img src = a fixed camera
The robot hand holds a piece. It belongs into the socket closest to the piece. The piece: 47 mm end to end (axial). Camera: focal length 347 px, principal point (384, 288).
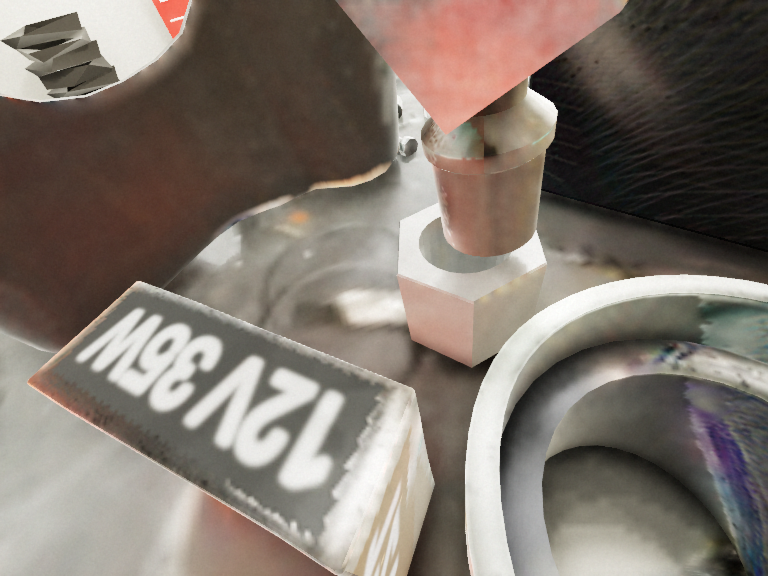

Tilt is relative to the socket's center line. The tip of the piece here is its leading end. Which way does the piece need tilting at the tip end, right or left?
Left
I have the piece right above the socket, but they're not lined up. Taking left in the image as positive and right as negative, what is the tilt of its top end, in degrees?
4°
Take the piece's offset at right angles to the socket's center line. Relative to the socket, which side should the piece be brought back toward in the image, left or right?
Left
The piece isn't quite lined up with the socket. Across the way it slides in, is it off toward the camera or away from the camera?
toward
